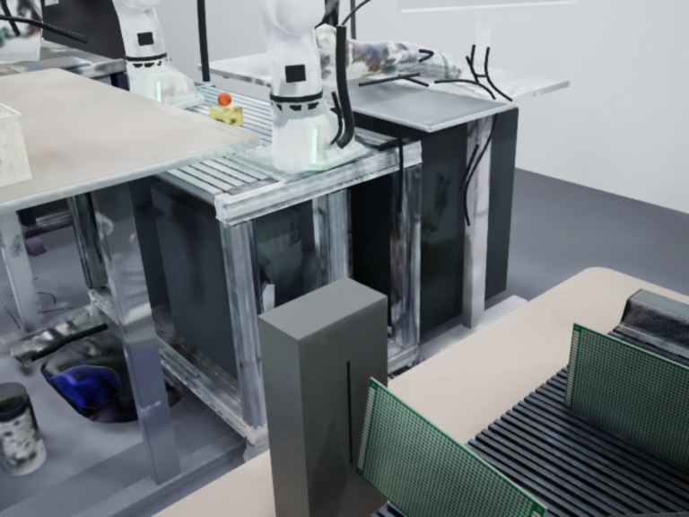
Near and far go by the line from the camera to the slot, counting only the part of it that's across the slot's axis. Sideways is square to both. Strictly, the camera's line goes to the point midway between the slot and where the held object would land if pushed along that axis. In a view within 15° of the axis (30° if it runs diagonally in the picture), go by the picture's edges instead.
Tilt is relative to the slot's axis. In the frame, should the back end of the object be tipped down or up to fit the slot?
up

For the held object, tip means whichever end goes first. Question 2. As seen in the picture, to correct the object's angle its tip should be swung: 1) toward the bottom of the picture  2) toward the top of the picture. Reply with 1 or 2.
1

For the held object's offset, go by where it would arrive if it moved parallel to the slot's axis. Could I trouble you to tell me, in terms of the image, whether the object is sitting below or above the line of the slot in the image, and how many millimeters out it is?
Below, 1 mm

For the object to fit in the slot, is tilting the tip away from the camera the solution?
Yes

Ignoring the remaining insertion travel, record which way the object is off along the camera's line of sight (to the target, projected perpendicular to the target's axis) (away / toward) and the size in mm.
Away, 2 mm
